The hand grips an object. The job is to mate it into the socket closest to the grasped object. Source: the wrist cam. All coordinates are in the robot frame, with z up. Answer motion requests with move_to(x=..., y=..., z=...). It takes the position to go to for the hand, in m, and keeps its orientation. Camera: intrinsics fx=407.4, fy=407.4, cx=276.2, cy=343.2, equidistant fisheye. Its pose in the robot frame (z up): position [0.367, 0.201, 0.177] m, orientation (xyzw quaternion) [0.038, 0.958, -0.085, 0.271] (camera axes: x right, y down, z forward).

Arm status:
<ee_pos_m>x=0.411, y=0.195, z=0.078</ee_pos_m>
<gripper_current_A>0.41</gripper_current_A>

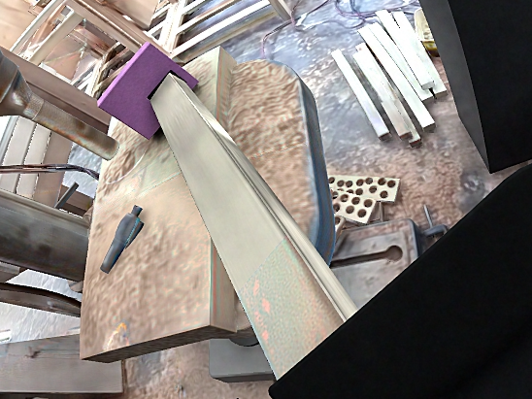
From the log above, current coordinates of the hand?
x=0.411, y=0.195, z=0.078

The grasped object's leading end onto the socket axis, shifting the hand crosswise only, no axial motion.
move_to(x=0.411, y=0.195, z=0.078)
